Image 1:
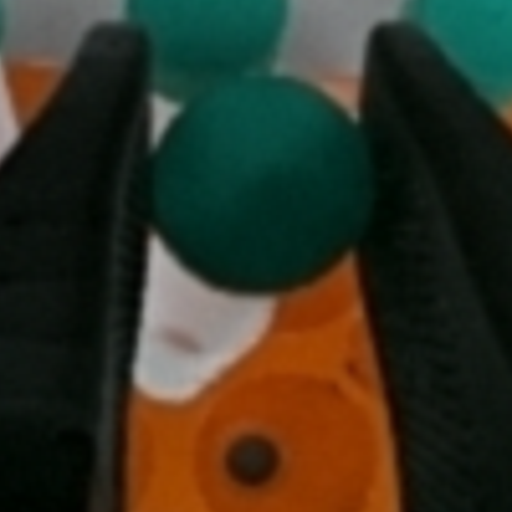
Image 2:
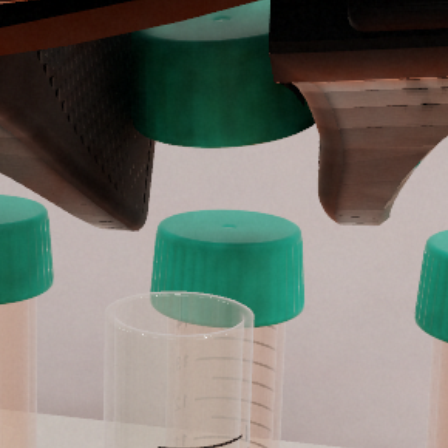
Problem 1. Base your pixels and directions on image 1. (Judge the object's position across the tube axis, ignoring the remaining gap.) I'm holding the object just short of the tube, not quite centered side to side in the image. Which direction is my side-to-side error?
Rightward.

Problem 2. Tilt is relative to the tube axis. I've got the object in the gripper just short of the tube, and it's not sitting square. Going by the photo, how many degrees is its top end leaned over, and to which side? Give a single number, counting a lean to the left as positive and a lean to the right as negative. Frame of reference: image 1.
4°

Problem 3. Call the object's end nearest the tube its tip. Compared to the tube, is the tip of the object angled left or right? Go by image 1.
Right.

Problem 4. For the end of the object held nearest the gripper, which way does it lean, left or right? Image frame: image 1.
left

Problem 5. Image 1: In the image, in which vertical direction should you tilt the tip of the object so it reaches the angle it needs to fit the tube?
Down

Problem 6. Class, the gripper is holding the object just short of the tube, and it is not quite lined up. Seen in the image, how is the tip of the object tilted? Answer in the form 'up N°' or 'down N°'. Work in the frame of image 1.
up 10°

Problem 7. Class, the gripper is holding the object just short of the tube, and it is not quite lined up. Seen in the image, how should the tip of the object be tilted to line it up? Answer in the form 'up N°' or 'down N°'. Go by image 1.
down 10°

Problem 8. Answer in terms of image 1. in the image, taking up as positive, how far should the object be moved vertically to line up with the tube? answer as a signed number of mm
-7.0 mm
